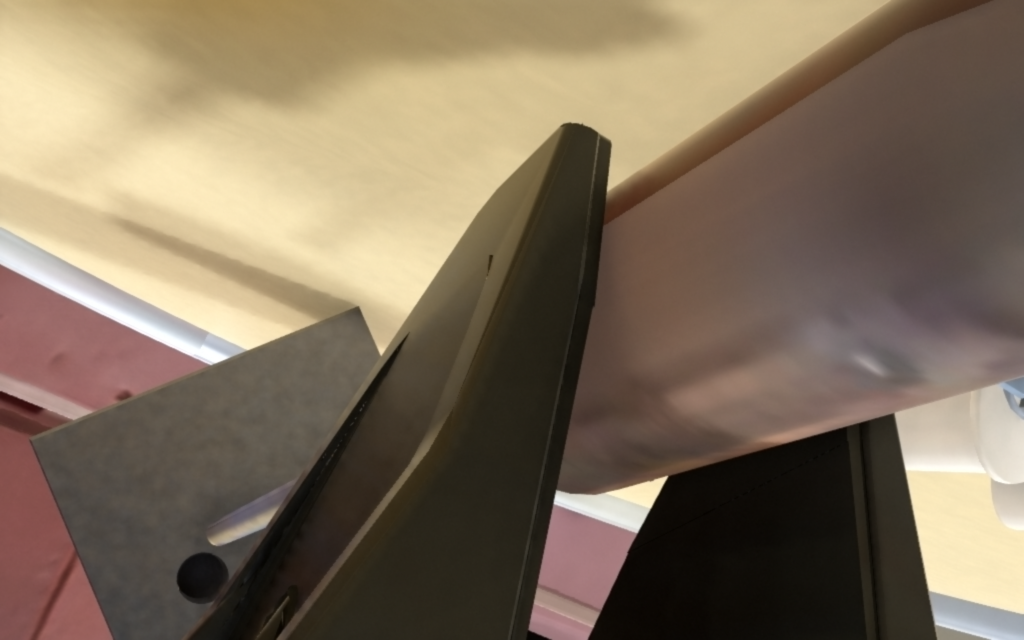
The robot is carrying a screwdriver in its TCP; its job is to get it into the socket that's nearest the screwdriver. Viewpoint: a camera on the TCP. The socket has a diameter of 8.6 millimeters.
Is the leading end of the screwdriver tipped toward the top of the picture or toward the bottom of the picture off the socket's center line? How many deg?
down, 6.7°

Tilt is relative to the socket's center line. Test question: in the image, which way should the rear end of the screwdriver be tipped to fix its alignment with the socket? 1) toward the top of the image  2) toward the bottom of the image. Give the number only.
2

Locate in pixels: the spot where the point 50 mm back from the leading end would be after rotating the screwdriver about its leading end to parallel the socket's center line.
x=236, y=530

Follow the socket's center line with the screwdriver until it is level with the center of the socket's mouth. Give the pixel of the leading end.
x=215, y=533

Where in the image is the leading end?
x=218, y=533

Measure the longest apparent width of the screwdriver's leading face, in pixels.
25 px

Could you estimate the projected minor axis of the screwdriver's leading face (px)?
25 px

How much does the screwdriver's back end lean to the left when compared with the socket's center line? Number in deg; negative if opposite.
-12.4

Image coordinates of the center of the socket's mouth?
x=202, y=578

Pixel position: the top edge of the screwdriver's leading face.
x=219, y=520

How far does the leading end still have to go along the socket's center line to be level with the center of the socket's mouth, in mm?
Hard to tell from nearly end-on: about 0 to 19 mm. A side view would help.

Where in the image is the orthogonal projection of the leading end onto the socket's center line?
x=205, y=580

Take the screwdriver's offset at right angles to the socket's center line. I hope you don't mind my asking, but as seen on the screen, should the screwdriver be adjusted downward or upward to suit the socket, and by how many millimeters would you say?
Downward, 7.5 mm

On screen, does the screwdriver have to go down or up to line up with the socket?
Down

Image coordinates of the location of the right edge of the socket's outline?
x=228, y=577
